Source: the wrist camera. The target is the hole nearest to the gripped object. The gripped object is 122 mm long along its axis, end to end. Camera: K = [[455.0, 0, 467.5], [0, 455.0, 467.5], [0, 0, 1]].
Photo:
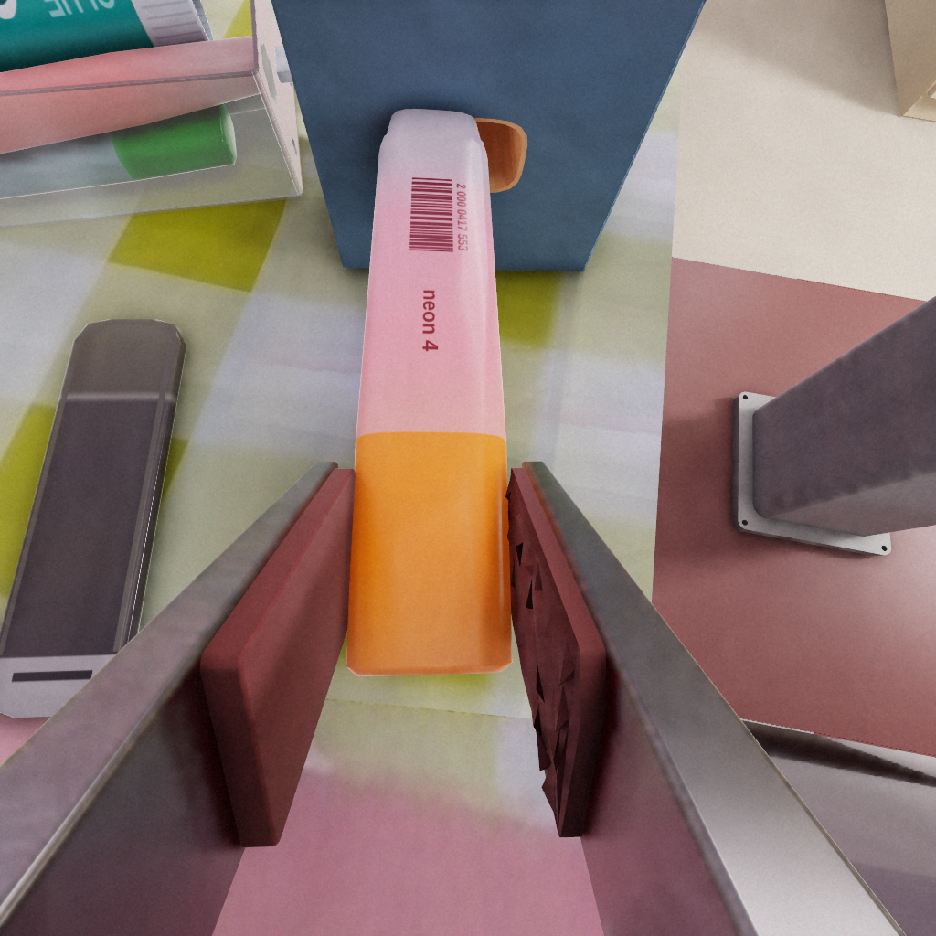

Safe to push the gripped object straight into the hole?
Not yet. Tilt the gripped object's back end 5° to the far side, pivoting on its leading end. Move the gripped object 6.9 mm right and 8.2 mm to the far side. Then slide it straight in.
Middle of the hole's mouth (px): (461, 158)
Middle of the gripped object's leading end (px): (434, 132)
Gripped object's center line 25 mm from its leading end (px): (433, 204)
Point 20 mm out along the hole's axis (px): (464, 218)
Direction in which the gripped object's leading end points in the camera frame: [-0.02, -0.93, 0.37]
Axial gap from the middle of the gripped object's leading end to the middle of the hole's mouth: 1.5 mm
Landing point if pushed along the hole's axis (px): (433, 127)
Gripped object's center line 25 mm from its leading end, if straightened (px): (435, 212)
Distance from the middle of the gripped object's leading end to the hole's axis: 10.7 mm
